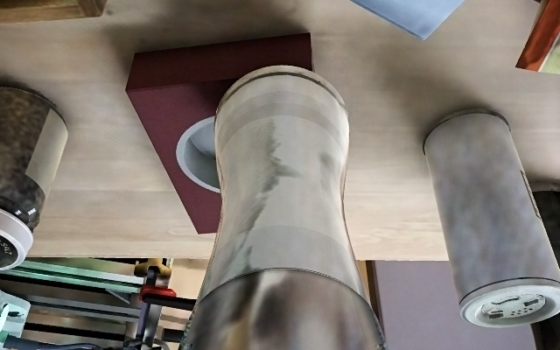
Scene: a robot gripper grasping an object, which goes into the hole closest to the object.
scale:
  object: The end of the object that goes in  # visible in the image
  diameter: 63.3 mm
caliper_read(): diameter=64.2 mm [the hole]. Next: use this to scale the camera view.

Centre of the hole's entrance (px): (241, 158)
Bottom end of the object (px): (281, 130)
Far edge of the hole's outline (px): (242, 192)
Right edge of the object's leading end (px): (349, 133)
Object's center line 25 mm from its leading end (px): (282, 154)
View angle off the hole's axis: 50.5 degrees
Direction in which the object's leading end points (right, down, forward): [0.00, -0.48, 0.87]
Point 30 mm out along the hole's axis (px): (239, 203)
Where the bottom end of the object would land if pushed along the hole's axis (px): (281, 102)

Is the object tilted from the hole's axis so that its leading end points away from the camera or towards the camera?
Away

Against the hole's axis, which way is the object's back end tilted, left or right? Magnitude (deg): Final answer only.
Left, 1.1 degrees

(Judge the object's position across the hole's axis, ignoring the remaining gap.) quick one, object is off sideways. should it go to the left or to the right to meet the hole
to the left

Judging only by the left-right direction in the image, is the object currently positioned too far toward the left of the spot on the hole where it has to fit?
No

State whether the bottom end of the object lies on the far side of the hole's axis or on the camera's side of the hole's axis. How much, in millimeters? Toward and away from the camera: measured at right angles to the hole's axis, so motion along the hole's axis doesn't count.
Camera's side, 44.1 mm

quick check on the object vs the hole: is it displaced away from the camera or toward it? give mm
toward the camera, 44.1 mm
